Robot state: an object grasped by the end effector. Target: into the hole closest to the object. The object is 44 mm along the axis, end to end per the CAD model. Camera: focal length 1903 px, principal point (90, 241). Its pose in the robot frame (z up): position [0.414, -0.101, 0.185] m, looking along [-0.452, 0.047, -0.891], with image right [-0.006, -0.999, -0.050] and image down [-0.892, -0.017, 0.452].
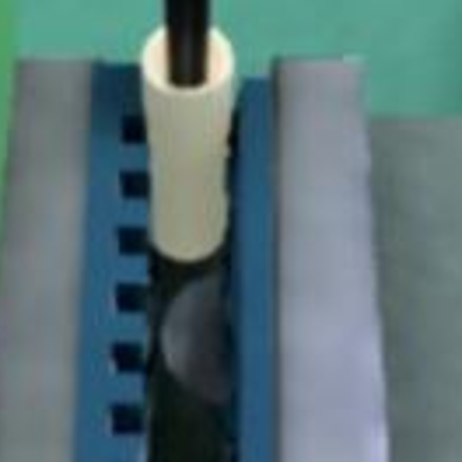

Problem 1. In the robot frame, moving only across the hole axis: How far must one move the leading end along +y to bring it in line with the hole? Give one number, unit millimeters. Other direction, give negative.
-3.7
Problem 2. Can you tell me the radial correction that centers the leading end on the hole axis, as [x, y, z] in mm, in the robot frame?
[-1.2, -3.7, 1.8]
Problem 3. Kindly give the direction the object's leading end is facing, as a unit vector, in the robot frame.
[-0.83, -0.01, -0.56]
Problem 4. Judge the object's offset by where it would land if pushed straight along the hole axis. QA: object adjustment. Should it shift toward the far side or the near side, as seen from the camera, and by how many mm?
Near side, 2.0 mm
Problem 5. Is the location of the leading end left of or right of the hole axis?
Left
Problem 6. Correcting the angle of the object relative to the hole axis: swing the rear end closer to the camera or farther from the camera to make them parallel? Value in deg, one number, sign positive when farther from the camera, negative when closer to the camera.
-1
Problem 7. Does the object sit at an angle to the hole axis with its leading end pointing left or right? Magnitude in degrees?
Right, 1 deg
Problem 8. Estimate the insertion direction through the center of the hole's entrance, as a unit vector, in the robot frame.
[-0.82, 0.00, -0.57]
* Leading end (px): (186, 234)
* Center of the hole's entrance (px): (232, 337)
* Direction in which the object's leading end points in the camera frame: [0.04, 0.49, 0.87]
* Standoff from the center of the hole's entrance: 12.7 mm
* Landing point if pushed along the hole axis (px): (185, 311)
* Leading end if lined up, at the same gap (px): (237, 261)
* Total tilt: 1 deg
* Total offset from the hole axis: 4.3 mm
